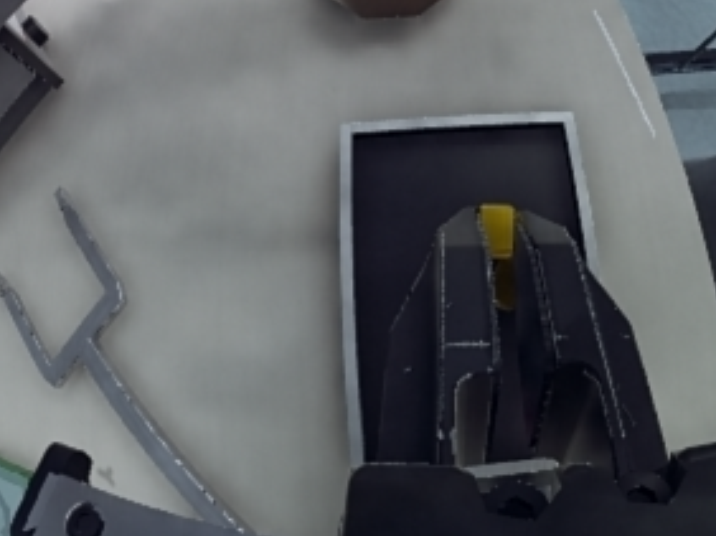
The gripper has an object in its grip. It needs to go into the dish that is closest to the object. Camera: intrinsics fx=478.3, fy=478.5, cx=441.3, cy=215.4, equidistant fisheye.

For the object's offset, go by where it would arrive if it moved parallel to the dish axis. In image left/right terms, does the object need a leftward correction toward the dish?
Yes

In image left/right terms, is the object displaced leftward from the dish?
No

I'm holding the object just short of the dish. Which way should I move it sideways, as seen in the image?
Left.

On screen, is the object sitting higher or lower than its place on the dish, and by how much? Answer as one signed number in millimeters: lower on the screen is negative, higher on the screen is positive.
+11.4 mm

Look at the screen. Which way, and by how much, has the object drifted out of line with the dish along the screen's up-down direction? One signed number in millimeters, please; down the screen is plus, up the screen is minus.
-11.4 mm

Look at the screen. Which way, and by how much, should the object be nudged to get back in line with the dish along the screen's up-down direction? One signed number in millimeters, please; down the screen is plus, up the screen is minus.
+11.4 mm
